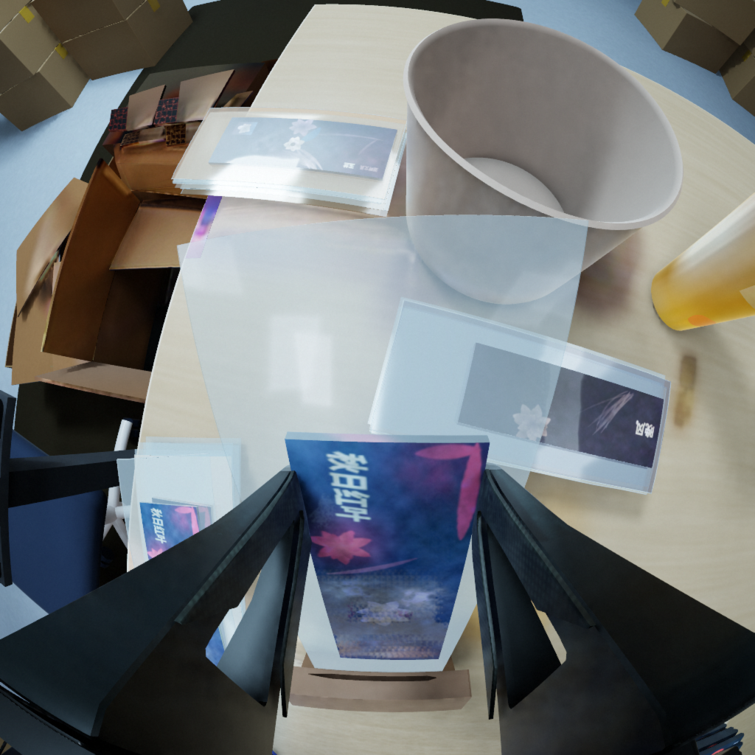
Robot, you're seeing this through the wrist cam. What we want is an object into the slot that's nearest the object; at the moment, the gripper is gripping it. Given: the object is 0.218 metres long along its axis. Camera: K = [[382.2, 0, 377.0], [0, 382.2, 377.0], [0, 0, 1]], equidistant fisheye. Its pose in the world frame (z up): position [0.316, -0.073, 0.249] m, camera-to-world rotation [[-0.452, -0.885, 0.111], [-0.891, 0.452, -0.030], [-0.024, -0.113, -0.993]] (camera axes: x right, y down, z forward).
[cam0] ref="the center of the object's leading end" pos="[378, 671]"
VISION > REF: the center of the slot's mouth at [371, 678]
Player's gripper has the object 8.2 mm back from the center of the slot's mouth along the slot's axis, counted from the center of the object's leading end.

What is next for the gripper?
Shift the object 3.6 mm to the left and 1.7 mm toward the viewer. Then guide it straight in.
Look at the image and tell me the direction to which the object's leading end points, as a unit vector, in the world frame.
[-0.73, 0.38, -0.57]
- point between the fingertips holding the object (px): [388, 487]
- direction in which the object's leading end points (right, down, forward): [0.00, 0.88, 0.48]
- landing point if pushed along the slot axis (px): [378, 675]
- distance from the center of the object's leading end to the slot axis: 4.0 mm
